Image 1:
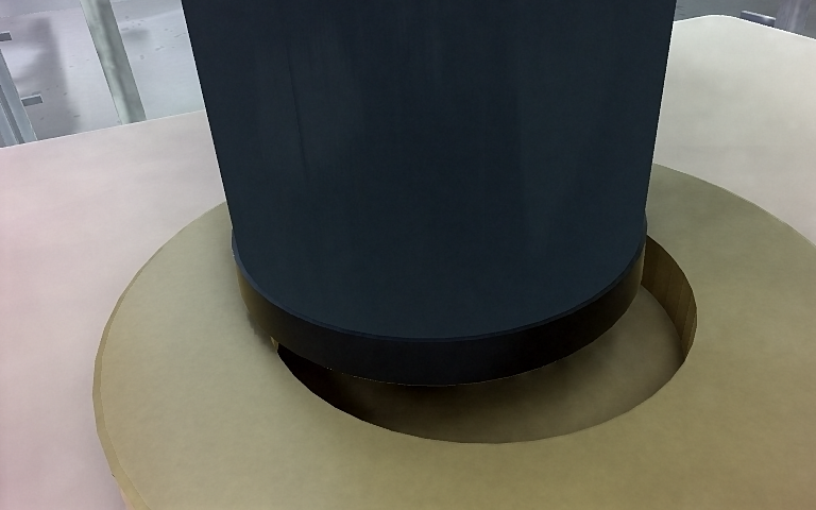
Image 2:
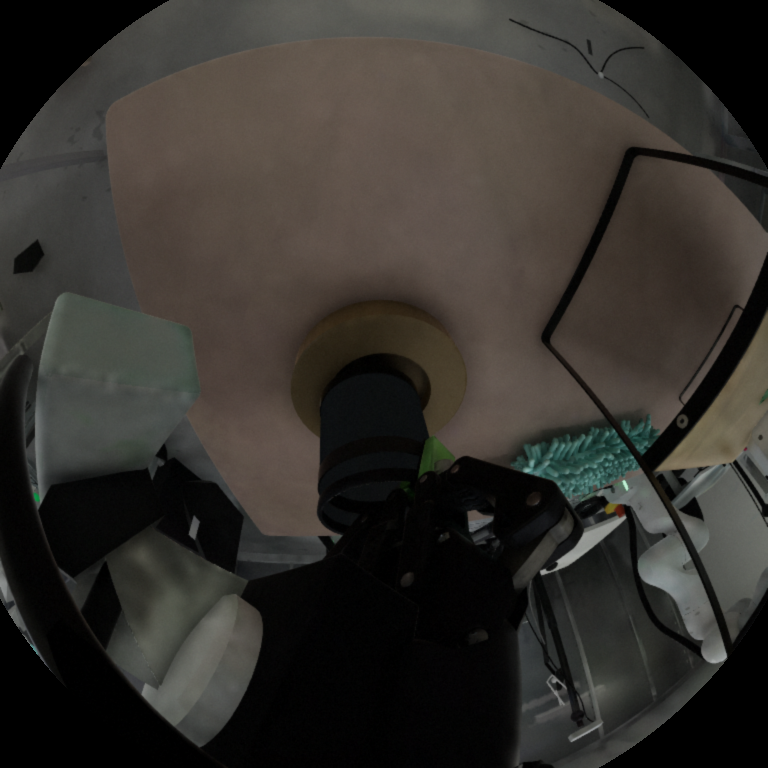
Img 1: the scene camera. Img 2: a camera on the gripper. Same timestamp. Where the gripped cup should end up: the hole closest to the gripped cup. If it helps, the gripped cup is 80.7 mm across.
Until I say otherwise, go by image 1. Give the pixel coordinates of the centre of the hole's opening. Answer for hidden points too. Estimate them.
(475,282)
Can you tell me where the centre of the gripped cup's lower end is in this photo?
(437,248)
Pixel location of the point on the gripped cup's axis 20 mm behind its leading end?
(433,161)
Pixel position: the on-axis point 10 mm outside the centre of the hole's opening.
(475,240)
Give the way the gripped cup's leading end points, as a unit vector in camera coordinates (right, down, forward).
[0.06, 0.82, 0.57]
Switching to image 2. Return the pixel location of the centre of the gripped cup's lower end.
(369,404)
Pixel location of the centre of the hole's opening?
(380,396)
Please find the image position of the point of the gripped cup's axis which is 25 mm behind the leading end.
(372,427)
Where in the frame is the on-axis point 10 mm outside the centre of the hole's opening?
(381,404)
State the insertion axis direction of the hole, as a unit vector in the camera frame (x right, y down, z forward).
[-0.10, -0.62, 0.78]
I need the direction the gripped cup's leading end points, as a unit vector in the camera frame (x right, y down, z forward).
[-0.12, -0.63, 0.77]
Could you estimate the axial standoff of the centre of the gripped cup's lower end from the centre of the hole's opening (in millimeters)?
4.2
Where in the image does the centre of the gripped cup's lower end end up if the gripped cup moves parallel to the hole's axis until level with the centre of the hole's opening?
(369,401)
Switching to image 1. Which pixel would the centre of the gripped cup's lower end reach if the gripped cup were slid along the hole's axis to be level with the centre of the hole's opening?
(437,265)
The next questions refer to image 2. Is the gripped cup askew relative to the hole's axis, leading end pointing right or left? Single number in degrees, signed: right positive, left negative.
-1.0
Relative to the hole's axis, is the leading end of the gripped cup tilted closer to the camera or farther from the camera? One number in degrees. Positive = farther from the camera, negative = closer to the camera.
-1.1
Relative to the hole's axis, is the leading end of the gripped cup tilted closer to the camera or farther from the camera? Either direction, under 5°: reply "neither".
neither
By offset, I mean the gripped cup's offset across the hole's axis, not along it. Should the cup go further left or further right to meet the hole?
right
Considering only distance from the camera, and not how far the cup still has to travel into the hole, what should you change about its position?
Move it closer to the camera
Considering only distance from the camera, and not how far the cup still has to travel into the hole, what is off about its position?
It is too far from the camera
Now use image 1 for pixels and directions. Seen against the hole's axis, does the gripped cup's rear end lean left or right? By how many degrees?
0.4° left
